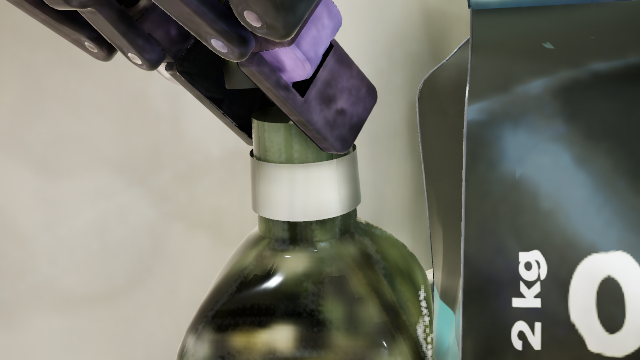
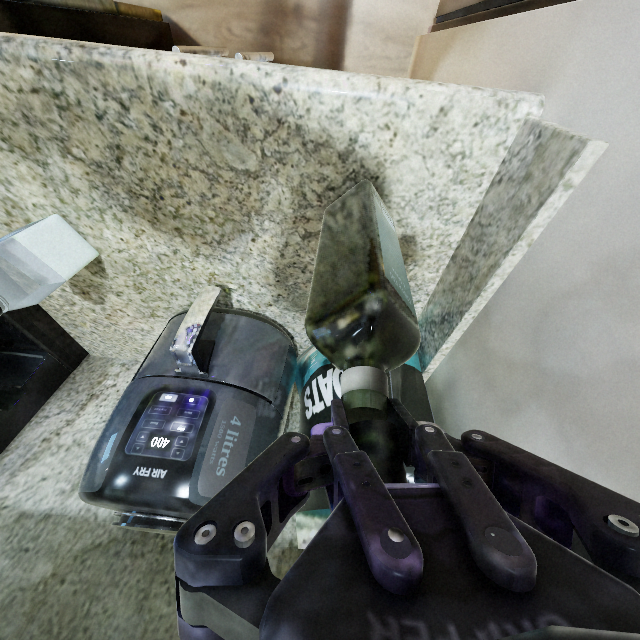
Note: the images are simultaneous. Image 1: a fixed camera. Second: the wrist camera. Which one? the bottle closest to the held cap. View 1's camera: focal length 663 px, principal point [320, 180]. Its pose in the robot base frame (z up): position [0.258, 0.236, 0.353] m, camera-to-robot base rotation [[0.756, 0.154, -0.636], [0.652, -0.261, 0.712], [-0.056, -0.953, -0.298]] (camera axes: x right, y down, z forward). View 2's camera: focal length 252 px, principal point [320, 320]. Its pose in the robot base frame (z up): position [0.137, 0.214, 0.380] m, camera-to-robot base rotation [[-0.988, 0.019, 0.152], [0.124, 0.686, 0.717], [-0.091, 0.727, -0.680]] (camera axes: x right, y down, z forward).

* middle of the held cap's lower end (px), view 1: [282, 79]
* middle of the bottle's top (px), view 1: [300, 112]
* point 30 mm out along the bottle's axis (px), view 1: [293, 0]
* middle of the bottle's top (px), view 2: [364, 416]
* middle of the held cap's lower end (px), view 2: [369, 430]
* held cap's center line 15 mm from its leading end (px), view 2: [373, 459]
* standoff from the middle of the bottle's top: 10 mm
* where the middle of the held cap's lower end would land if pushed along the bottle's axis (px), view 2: [368, 414]
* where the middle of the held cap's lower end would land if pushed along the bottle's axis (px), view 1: [284, 114]
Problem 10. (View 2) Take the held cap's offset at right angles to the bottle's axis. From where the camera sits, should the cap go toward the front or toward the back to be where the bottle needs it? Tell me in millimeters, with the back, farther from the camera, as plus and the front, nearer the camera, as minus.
+4 mm
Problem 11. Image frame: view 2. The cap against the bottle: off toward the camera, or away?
toward the camera
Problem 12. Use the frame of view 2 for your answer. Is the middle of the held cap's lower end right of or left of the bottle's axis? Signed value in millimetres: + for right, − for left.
2
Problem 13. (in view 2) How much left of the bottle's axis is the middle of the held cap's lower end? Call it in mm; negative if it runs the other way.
-2
